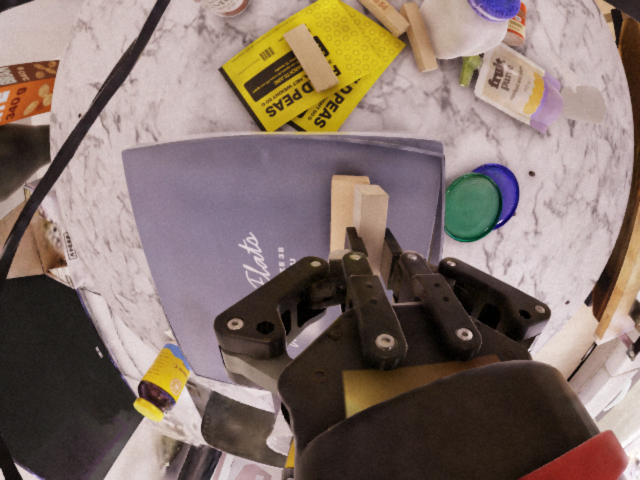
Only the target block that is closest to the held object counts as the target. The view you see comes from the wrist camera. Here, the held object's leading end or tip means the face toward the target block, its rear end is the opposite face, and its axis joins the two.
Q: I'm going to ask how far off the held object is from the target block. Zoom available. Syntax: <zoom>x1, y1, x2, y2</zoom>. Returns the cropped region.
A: <zoom>280, 120, 450, 290</zoom>
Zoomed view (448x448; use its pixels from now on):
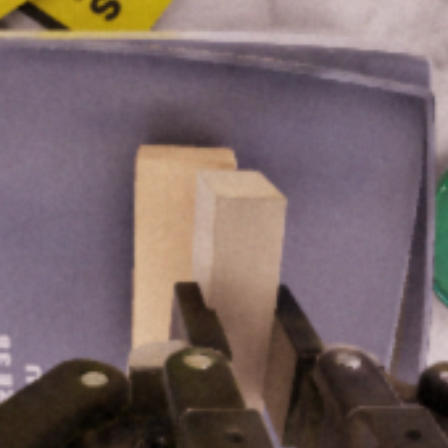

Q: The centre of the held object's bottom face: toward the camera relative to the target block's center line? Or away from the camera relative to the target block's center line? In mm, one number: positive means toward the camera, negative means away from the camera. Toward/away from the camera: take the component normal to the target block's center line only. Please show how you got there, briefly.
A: Leading end at [217, 320], target block at [179, 295]
Gap along the axis ≈ 17.8 mm
Pushed straight on, it lands at [215, 290]
Its miss has a component of 5.1 px toward the camera
Scale that way ≈ 3.39 px/mm
Offset = 5.1 / 3.39 = 1.5 mm
So: 1.5

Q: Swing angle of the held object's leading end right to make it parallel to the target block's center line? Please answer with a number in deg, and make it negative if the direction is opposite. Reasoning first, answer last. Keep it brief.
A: Leading end at [217, 320]
20 mm back along its center line: [232, 356]
If it were straight, that would be at [219, 360]
The difference has a component of 12.6 px right
At about 4.48 px/mm, that's 12.6 / 4.48 = 2.8 mm
Its rear end leans asin(2.8 / 20) = 8° that way, so its leading end points left
So: 8

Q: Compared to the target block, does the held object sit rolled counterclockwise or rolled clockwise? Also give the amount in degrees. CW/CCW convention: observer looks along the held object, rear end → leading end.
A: Clockwise, 1°

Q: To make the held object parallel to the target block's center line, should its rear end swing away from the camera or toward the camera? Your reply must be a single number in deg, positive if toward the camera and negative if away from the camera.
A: -3

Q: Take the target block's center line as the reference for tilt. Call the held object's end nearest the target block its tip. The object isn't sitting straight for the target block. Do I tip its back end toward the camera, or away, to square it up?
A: Away
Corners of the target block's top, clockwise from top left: [134, 156], [237, 160], [217, 414], [129, 410]
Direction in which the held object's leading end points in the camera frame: [-0.03, -0.39, 0.92]
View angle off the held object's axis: 26°
